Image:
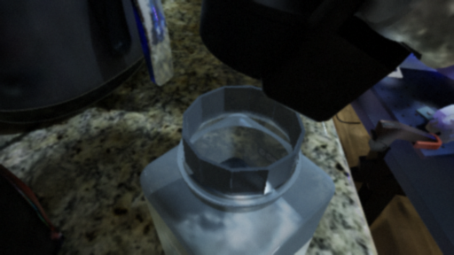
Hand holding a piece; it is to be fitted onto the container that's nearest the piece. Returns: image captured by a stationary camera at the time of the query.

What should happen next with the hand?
Swing the piece's tail end 6° to the left, pivoting on its bottom. Shift the piece 11.0 mm to the left and 7.2 mm toward the viewer. Then slide it straight on.
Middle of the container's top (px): x=242, y=122
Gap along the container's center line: 34.1 mm
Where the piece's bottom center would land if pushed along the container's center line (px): x=270, y=113
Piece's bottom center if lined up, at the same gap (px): x=248, y=45
